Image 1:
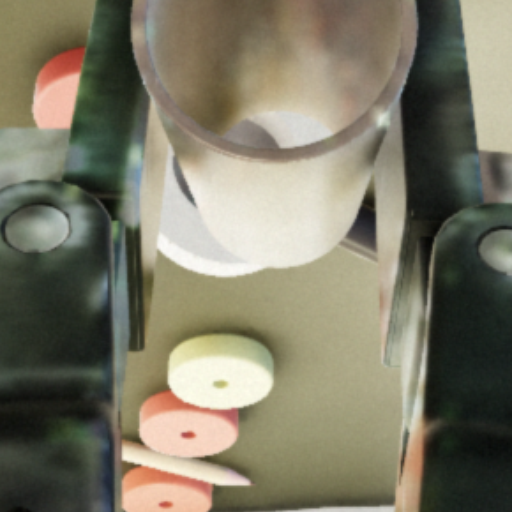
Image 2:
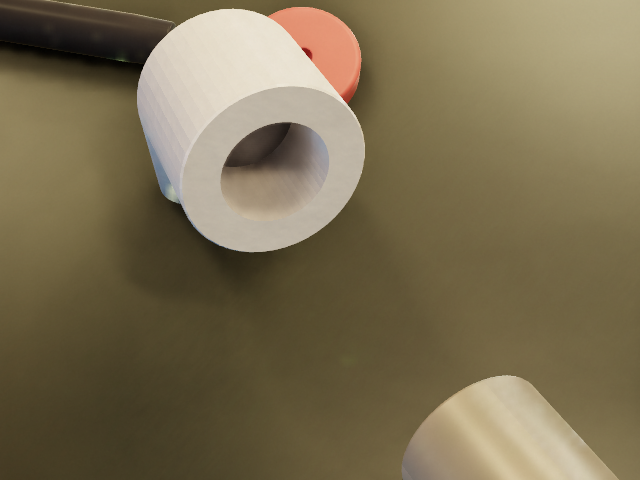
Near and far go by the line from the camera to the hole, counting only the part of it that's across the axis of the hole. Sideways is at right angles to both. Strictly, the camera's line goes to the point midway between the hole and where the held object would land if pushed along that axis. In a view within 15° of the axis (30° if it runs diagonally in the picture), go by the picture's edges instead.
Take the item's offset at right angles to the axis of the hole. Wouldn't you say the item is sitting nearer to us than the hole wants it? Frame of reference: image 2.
Yes
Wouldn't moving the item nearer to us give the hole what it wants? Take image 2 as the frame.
No
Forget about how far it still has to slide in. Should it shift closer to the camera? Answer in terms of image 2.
No
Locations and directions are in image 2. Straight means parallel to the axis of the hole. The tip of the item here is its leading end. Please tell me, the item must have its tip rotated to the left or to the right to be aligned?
To the right.
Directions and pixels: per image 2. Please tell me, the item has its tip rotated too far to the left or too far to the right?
Too far to the left.
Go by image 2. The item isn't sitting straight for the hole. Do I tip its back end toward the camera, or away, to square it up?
Toward
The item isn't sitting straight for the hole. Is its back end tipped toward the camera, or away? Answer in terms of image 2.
Away
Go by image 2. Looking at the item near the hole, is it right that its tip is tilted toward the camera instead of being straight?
Yes
